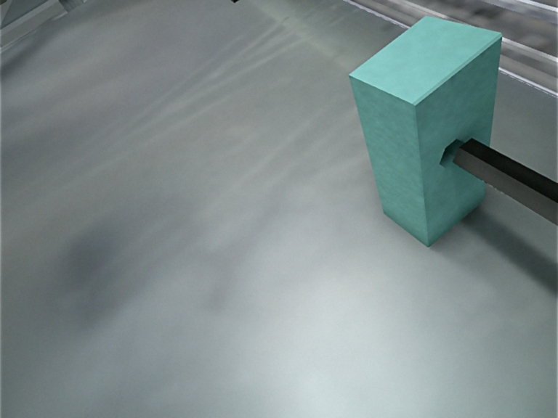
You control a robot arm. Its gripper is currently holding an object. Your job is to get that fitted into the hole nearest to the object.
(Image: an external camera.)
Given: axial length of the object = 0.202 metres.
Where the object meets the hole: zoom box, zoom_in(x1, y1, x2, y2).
zoom_in(348, 60, 558, 270)
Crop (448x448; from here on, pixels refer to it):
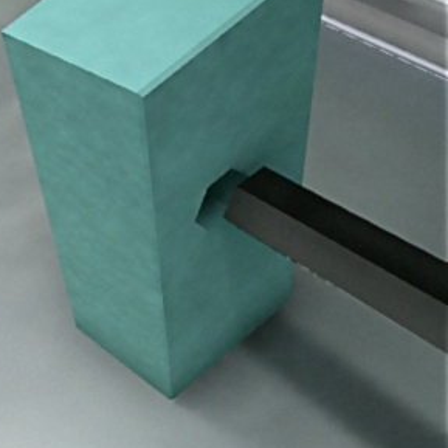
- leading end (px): (249, 197)
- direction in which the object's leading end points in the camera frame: [-0.46, -0.57, 0.68]
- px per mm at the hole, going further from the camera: 3.6
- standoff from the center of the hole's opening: 1.4 mm
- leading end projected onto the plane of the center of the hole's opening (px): (240, 192)
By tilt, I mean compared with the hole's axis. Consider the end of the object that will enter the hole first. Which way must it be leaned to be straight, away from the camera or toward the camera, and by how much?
Toward the camera, 2°
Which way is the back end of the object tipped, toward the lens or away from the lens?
Toward the lens
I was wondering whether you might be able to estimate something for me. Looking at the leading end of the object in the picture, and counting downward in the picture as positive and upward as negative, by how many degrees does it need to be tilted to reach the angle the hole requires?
+2°
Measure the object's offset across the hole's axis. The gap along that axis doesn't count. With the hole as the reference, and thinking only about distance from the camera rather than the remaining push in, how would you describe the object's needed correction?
Closer to the camera
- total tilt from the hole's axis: 3 deg
